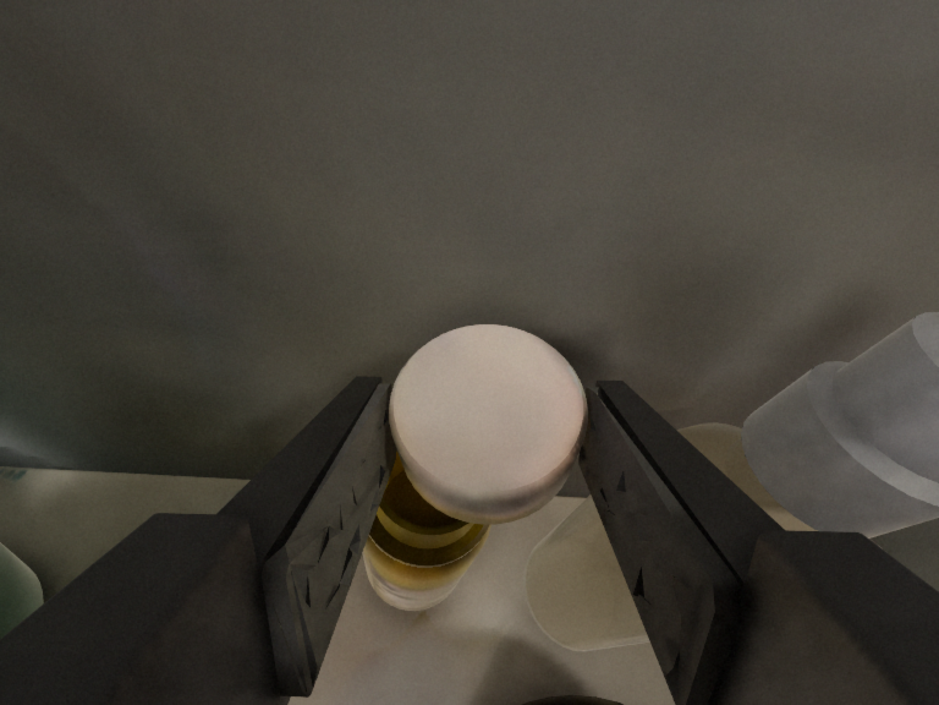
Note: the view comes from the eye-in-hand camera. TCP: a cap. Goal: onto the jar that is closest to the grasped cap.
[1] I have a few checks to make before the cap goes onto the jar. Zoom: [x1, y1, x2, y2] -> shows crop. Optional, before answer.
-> [330, 320, 620, 610]
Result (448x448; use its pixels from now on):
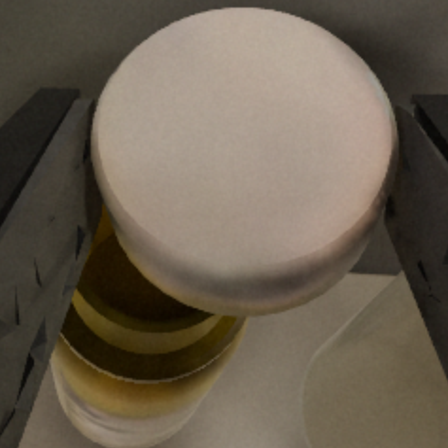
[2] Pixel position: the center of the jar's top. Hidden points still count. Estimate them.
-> [158, 234]
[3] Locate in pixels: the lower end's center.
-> [241, 177]
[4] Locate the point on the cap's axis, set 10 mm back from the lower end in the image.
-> [243, 137]
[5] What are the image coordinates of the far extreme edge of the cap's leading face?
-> [267, 70]
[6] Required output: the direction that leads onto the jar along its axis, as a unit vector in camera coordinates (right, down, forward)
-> [-0.15, 0.63, 0.76]
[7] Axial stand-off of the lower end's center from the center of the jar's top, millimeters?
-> 18.7 mm
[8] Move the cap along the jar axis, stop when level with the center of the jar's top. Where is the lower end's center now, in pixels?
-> [217, 240]
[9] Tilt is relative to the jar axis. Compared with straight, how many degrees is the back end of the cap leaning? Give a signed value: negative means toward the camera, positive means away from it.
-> -6°
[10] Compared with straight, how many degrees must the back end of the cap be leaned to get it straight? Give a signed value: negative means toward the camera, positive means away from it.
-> +6°
